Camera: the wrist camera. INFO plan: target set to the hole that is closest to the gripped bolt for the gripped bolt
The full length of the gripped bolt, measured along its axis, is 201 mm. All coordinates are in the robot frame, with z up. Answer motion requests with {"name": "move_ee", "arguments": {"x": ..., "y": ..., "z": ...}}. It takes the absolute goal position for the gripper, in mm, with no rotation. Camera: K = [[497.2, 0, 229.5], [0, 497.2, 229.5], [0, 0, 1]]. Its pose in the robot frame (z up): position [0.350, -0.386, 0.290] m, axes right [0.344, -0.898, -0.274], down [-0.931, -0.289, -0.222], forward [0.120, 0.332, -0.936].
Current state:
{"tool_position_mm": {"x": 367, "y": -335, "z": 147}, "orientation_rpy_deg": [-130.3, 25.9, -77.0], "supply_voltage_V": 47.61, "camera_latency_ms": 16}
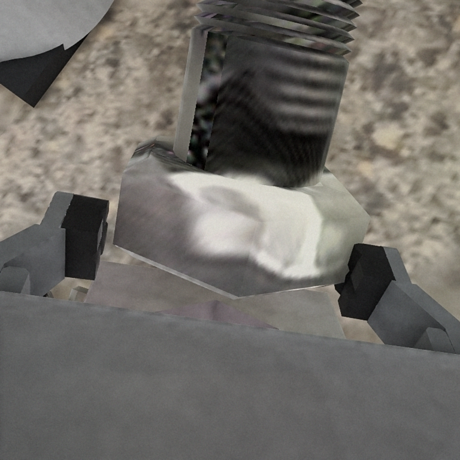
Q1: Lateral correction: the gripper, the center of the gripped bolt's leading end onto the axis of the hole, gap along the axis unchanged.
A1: {"name": "move_ee", "arguments": {"x": 359, "y": -345, "z": 158}}
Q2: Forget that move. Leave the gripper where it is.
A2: {"name": "move_ee", "arguments": {"x": 367, "y": -335, "z": 147}}
